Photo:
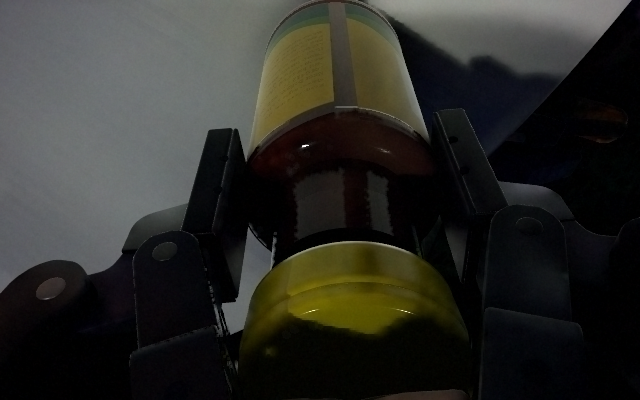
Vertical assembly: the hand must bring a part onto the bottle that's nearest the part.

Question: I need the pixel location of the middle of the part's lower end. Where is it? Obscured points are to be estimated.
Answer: (351, 321)
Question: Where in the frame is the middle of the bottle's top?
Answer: (347, 282)
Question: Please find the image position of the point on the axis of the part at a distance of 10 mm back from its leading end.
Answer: (354, 365)
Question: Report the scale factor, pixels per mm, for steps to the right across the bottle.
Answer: 4.8
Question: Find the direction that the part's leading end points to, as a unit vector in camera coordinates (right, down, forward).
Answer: [0.00, -0.55, 0.83]
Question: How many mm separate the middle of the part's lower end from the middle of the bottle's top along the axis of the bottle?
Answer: 10.0 mm
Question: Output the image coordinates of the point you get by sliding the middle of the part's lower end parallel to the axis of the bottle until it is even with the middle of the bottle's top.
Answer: (348, 280)
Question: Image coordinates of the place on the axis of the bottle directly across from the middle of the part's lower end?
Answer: (349, 323)
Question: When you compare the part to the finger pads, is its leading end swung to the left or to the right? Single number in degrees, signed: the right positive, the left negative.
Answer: 0
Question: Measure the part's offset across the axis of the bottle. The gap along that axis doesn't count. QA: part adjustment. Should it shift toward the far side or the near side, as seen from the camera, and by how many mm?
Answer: Far side, 0.7 mm
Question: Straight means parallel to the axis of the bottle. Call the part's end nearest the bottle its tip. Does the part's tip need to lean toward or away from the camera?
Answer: It needs to lean toward the camera.
